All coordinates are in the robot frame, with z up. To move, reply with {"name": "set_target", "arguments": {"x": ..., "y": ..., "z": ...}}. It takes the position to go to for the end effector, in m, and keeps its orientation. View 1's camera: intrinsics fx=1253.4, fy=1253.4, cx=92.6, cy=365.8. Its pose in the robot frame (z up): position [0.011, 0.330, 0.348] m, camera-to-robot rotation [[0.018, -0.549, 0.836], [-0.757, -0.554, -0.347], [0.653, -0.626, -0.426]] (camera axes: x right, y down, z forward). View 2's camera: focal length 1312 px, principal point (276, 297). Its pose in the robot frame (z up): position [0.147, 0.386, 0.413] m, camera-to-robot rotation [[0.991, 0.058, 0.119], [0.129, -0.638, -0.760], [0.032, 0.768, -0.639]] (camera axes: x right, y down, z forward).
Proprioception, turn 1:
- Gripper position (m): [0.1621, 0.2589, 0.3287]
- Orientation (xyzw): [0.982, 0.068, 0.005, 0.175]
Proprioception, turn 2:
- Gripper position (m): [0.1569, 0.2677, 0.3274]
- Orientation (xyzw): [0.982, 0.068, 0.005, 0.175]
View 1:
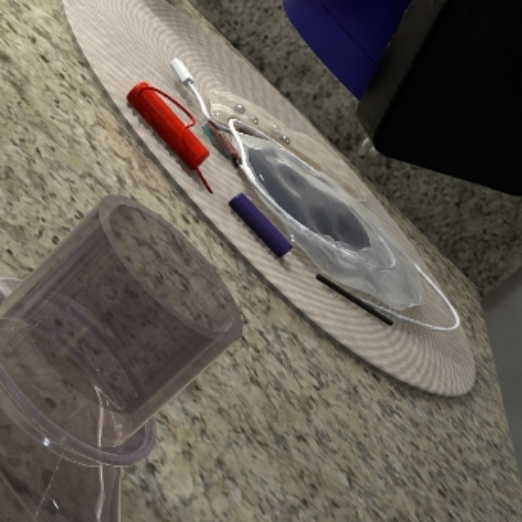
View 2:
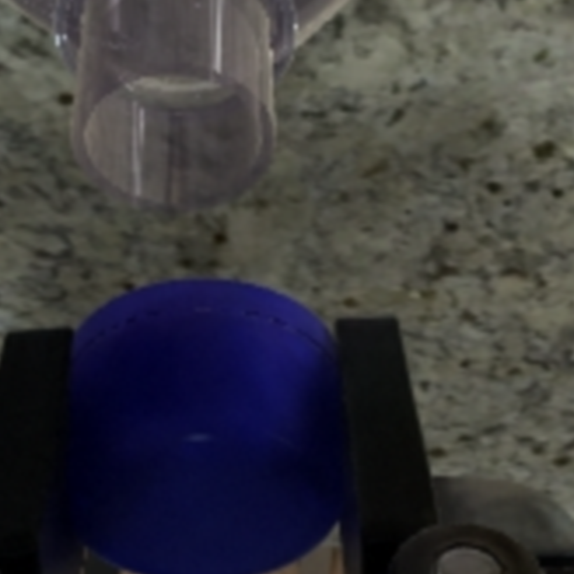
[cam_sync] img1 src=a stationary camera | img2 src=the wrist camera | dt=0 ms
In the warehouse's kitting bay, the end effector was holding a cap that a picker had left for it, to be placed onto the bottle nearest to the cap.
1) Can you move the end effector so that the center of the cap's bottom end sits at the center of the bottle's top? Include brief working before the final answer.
Now at [0.1569, 0.2677, 0.3274]
Move by [-0.0040, 0.0024, -0.0326]
x: 0.1569 - 0.0040 = 0.1529
y: 0.2677 + 0.0024 = 0.2701
z: 0.3274 - 0.0326 = 0.2948
Answer: {"name": "set_target", "arguments": {"x": 0.1529, "y": 0.2701, "z": 0.2948}}
